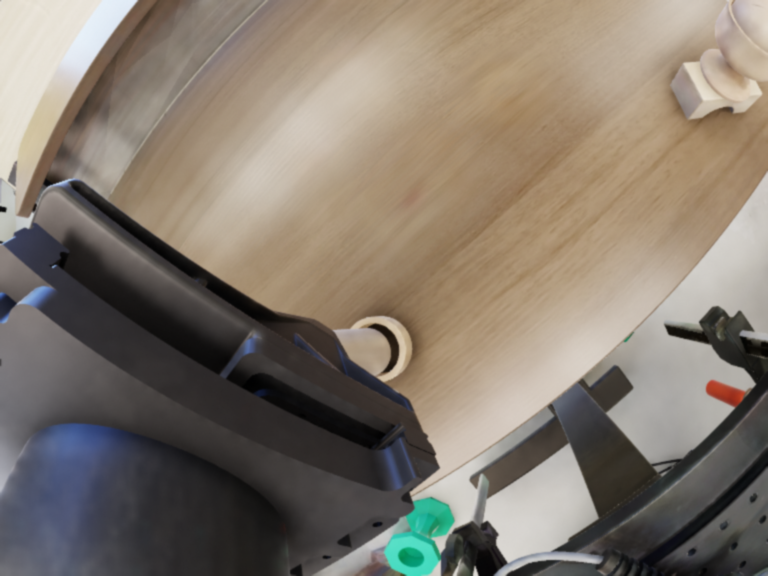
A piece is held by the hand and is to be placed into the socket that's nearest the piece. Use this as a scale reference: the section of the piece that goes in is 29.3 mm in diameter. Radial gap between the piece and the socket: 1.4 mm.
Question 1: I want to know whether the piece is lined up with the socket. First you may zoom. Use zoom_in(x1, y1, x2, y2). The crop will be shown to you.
zoom_in(320, 290, 430, 400)
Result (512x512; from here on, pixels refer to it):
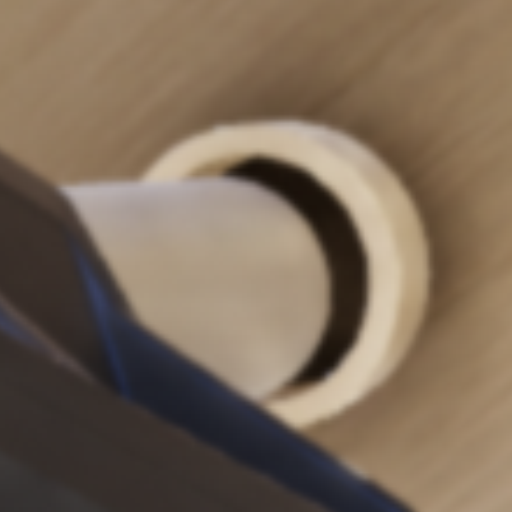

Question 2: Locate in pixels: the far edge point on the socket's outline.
(141, 311)

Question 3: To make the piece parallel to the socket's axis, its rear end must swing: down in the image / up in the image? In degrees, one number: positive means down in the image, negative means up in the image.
1

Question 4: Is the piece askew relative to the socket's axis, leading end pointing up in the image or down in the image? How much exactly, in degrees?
down, 1°

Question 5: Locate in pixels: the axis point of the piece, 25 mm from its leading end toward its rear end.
(146, 307)

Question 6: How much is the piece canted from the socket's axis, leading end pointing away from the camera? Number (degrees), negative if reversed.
1

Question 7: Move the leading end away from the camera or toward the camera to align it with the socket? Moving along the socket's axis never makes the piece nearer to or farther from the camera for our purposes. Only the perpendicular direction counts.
toward

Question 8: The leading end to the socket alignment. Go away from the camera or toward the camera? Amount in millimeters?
toward, 3.5 mm

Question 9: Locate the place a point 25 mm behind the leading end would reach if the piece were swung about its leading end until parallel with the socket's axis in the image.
(145, 312)

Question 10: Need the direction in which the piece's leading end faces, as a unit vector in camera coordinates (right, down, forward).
[0.33, 0.08, 0.94]
